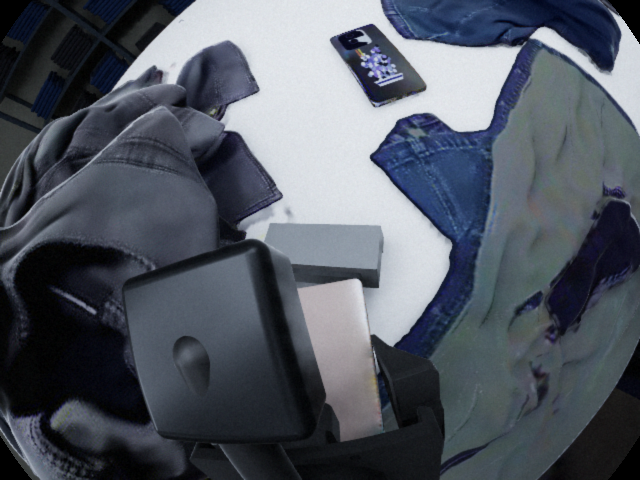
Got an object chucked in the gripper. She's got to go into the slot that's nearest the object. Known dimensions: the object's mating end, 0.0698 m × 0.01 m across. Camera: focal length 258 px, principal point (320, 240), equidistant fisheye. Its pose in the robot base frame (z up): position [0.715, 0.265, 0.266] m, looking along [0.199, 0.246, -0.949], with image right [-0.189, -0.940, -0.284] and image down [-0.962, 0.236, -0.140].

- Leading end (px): (318, 286)
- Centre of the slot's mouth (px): (318, 272)
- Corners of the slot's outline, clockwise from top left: (276, 266), (361, 272), (362, 278), (281, 272)
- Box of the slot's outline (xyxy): [276, 266, 362, 278]
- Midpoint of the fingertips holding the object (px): (322, 354)
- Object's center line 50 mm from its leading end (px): (324, 348)
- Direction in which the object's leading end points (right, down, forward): [-0.09, -0.83, 0.55]
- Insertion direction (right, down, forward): [0.18, -0.86, 0.47]
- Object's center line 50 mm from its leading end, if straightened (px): (306, 348)
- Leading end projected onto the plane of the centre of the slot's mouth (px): (321, 272)
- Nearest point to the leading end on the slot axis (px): (315, 286)
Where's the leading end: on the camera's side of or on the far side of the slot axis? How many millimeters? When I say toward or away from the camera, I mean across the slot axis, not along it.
Can't tell exactly from this view: somewhere between 9.0 mm to the camera's side and 1.0 mm to the far side. I'd look again from closer, or from another side.
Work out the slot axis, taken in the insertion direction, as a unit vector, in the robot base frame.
[0.89, -0.26, -0.37]
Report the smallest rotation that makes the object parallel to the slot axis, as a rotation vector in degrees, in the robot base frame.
[-6, 0, -15]
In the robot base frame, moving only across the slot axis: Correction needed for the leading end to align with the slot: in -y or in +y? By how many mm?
+y, 2.5 mm
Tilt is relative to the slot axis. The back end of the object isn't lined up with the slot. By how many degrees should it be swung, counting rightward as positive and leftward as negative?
-15°
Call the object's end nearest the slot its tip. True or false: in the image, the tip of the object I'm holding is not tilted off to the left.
False
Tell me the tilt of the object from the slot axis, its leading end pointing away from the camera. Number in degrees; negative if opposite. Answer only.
6
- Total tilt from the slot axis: 16°
